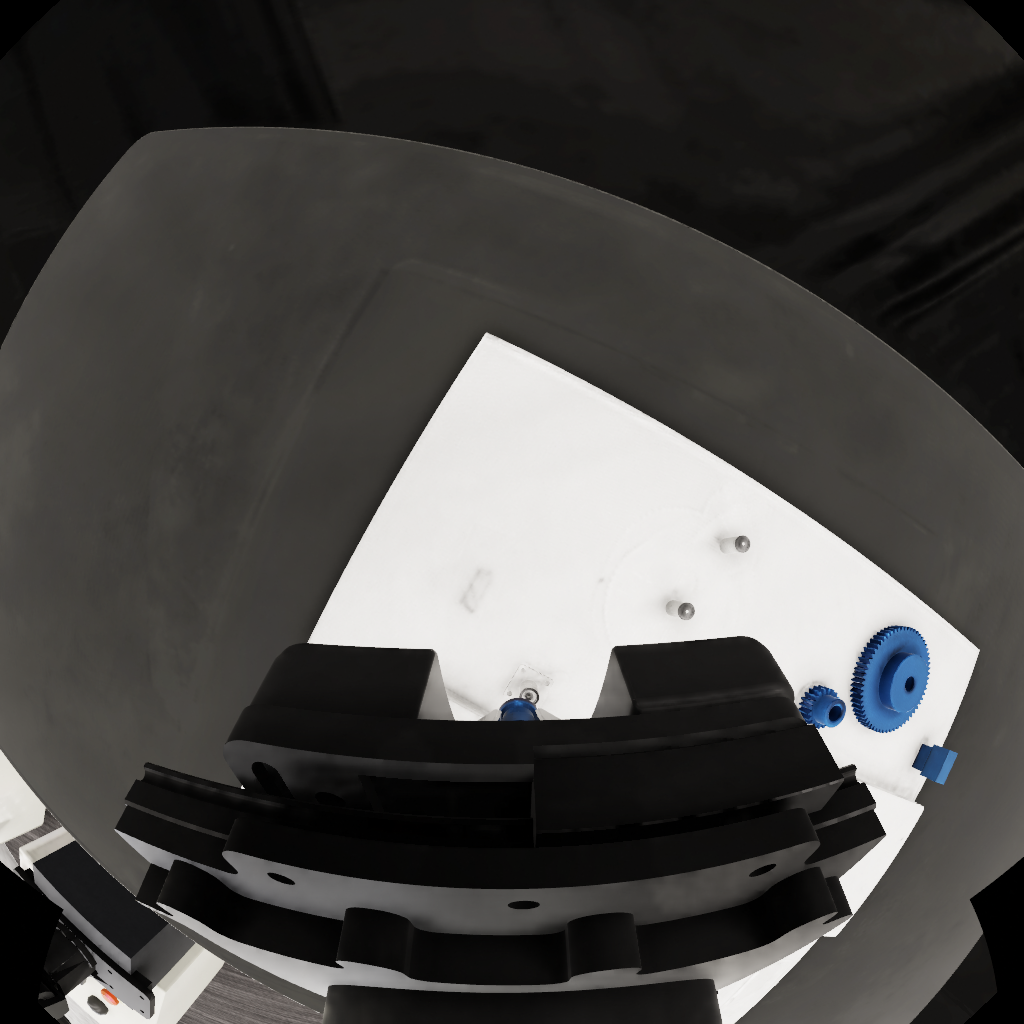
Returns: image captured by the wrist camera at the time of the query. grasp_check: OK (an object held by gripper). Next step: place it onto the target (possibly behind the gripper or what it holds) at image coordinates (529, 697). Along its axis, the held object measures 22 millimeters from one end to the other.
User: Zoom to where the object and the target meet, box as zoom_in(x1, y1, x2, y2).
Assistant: zoom_in(460, 650, 560, 750)
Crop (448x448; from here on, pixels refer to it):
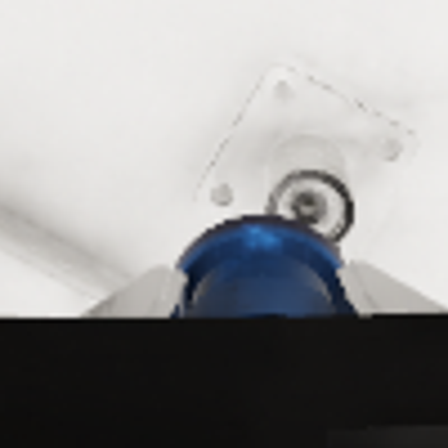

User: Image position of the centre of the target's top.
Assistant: (310, 213)

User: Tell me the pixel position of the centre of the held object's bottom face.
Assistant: (260, 286)

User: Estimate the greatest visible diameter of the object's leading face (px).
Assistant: 180 px

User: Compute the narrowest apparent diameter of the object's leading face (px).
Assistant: 147 px

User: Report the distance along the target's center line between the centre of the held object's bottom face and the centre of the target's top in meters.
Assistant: 0.0289 m

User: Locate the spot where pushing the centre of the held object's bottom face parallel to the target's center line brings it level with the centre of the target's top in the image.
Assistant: (259, 193)

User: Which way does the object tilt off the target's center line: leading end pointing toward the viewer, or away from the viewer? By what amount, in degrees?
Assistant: Toward, 14 degrees

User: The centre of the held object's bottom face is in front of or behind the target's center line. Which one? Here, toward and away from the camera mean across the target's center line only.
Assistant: In front
